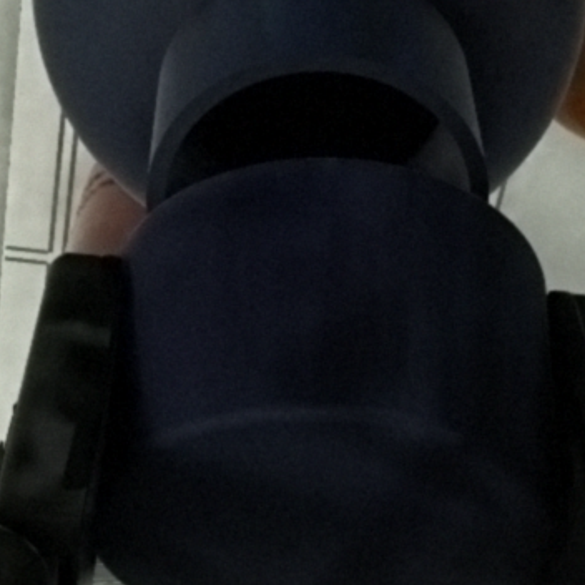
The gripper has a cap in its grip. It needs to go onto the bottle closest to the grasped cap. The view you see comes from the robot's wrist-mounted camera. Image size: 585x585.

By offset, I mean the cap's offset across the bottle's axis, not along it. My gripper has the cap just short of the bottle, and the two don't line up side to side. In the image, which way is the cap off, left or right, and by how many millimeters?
Right, 1 mm
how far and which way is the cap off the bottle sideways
1 mm right
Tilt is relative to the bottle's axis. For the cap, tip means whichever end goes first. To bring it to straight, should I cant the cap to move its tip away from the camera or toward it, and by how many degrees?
Tip away from the camera, 16°
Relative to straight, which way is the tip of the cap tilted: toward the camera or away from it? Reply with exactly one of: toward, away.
toward
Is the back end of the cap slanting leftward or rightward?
It slants leftward.
